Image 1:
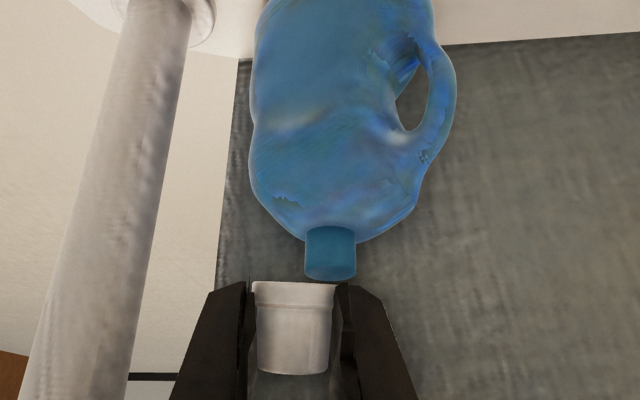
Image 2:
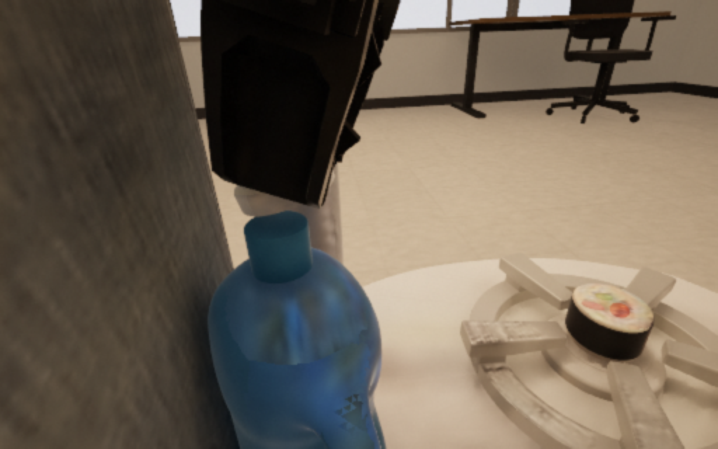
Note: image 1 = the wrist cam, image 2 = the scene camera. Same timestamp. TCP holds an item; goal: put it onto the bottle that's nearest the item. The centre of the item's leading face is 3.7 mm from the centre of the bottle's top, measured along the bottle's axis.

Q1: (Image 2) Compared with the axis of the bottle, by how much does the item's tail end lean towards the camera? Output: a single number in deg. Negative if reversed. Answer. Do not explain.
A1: -5
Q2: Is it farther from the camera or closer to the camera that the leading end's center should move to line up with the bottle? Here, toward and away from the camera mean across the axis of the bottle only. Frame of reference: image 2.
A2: Closer
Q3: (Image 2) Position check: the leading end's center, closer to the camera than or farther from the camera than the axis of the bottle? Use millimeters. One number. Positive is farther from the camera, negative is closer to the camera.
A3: 9.0
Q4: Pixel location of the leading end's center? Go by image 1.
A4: (296, 283)
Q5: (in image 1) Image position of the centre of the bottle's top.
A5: (330, 274)
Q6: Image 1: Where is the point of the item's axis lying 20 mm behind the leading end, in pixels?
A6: (292, 355)
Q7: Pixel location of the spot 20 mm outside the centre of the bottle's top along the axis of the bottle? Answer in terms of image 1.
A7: (329, 343)
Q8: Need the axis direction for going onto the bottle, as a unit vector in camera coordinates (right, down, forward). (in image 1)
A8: [0.02, -0.89, 0.45]
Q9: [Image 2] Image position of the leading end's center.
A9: (289, 193)
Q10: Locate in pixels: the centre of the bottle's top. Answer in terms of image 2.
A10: (276, 223)
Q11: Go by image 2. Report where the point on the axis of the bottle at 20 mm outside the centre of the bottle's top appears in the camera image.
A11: (263, 141)
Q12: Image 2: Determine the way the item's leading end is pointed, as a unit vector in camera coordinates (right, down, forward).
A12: [0.30, 0.86, 0.42]
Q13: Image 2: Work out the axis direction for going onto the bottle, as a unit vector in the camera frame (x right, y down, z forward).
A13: [0.03, 0.89, 0.46]
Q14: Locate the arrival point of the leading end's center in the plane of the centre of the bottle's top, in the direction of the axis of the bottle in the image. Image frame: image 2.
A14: (291, 206)
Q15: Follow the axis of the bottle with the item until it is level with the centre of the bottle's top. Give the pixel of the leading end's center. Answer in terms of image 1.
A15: (297, 271)
